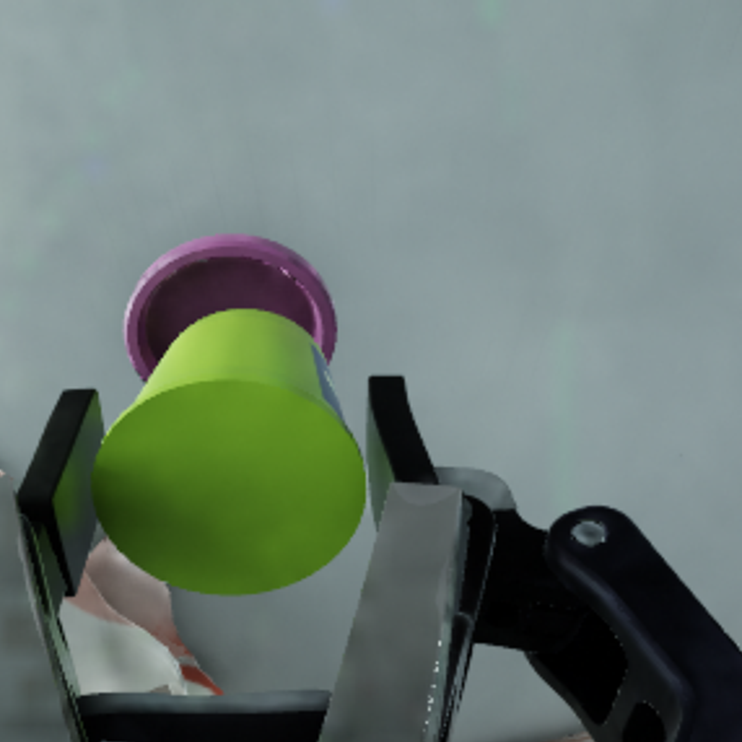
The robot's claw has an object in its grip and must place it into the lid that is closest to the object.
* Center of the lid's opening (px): (229, 337)
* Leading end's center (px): (244, 381)
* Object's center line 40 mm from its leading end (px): (238, 475)
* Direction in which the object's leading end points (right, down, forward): [0.00, -0.31, 0.95]
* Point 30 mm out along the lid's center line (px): (224, 405)
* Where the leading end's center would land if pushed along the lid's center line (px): (245, 353)
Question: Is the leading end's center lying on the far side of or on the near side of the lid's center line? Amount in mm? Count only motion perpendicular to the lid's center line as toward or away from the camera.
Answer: Far side, 4.2 mm
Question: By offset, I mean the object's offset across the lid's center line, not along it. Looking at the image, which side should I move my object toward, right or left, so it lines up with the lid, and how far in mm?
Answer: Left, 3.9 mm
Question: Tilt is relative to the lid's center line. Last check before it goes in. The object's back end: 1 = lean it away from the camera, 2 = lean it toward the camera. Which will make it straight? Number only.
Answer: 1
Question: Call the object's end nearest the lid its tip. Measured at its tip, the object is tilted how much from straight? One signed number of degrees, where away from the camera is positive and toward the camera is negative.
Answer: +6°
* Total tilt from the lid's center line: 6°
